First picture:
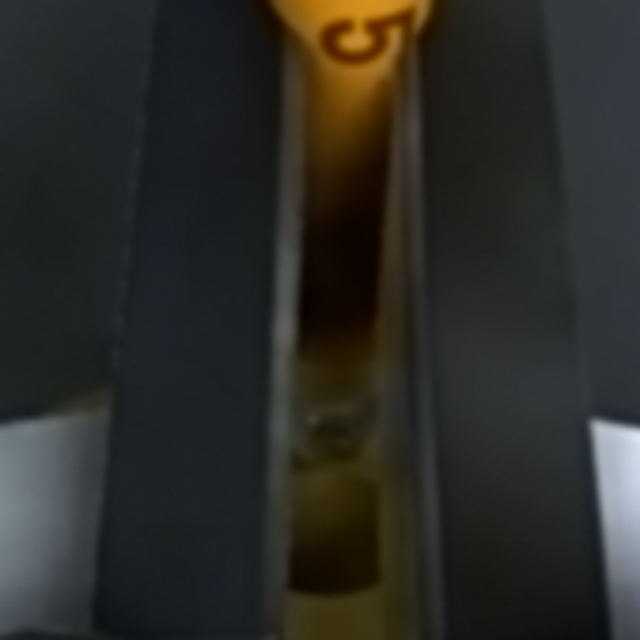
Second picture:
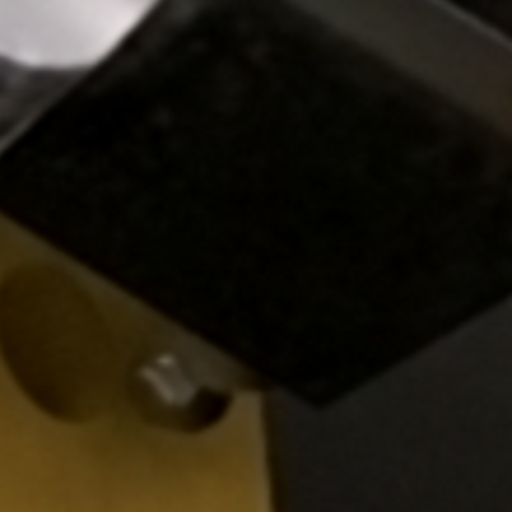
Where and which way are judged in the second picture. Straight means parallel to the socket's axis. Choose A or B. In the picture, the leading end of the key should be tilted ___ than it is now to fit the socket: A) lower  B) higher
B

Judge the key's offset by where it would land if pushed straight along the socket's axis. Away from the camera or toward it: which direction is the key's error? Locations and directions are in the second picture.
Away from the camera.

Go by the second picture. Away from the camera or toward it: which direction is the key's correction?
Toward the camera.

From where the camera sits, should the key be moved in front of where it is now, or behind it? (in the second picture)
in front

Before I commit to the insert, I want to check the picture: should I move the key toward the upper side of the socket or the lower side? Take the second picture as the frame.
Move it toward the upper side in the picture.

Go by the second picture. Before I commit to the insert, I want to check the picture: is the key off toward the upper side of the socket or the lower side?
It's off toward the lower side in the picture.

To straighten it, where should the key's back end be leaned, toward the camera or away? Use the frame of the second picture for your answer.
It should be leaned away from the camera.

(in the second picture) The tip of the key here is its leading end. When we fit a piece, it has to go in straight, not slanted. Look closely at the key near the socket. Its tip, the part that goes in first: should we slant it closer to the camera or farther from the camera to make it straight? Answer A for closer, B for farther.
A

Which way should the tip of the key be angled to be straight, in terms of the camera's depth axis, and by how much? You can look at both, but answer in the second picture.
Toward the camera, 7.1°
